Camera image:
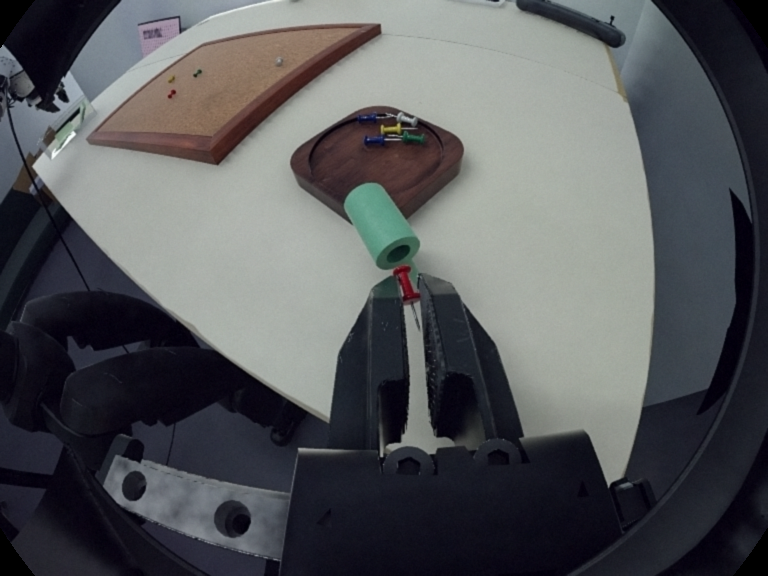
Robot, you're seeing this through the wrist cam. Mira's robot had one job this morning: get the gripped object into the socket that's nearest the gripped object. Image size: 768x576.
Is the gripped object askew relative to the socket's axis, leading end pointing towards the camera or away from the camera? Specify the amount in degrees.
towards, 3°
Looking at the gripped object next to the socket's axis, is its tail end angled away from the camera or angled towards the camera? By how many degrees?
away, 3°
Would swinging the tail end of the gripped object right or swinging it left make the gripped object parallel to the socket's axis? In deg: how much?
right, 13°
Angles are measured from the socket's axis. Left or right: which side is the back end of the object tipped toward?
Left
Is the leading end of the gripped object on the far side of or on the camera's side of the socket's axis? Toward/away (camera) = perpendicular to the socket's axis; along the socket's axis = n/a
far side
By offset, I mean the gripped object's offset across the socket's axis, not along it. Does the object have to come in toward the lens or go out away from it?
in
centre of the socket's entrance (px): (398, 253)
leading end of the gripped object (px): (401, 268)
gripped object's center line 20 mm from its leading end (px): (417, 321)
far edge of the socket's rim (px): (401, 259)
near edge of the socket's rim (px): (395, 247)
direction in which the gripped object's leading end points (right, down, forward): [-0.24, -0.90, 0.36]
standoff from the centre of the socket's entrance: 5 mm
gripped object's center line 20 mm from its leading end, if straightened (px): (429, 315)
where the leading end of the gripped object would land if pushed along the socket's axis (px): (395, 258)
